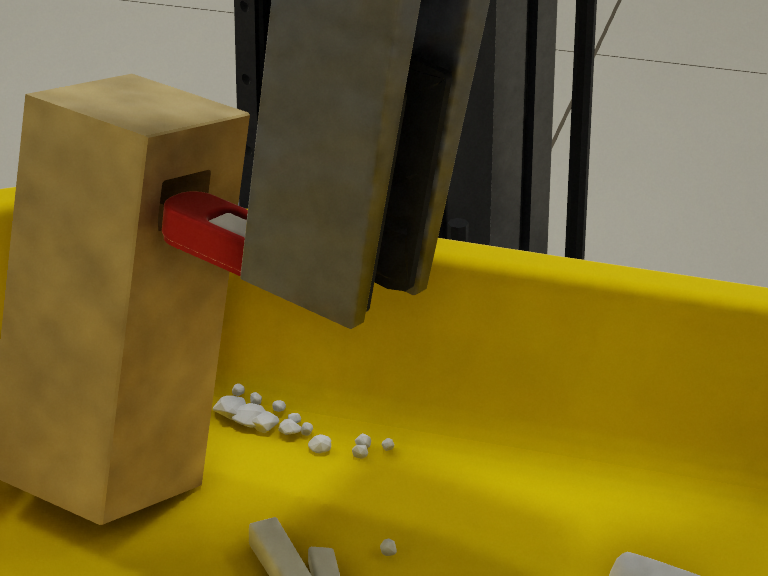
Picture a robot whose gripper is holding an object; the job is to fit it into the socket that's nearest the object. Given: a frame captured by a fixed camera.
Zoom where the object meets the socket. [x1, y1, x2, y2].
[90, 140, 270, 320]
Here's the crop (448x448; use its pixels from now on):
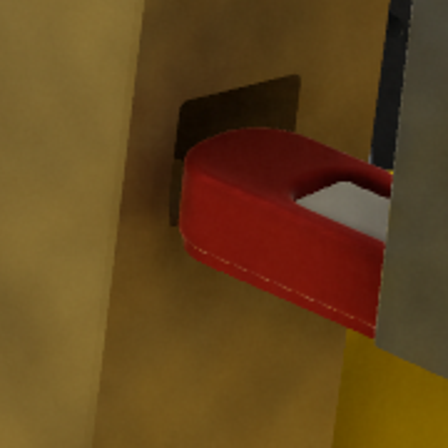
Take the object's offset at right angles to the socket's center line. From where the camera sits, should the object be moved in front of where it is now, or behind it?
behind
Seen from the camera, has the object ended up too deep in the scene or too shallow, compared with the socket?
Too shallow
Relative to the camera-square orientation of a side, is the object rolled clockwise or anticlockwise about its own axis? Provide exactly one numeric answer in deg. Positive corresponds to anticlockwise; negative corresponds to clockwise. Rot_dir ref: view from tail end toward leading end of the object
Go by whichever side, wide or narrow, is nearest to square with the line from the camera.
30
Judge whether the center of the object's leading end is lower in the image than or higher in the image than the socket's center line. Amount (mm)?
Lower, 2.9 mm
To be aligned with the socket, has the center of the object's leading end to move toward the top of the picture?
Yes
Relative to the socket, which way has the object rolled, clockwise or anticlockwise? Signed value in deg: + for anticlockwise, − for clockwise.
7
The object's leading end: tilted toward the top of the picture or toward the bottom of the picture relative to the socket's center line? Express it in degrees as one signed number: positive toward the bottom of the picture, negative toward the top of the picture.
-3
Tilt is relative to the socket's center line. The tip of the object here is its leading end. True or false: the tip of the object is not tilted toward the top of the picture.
False
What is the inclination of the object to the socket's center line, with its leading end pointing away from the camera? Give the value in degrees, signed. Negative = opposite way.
-2
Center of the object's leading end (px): x=204, y=178
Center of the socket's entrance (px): x=234, y=149
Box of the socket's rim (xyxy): [165, 71, 302, 228]
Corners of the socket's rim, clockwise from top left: x=180, y=102, x=302, y=71, x=287, y=196, x=165, y=228
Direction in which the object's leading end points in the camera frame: [-0.81, -0.35, 0.48]
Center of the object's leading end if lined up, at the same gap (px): x=258, y=158
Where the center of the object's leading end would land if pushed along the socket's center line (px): x=180, y=169
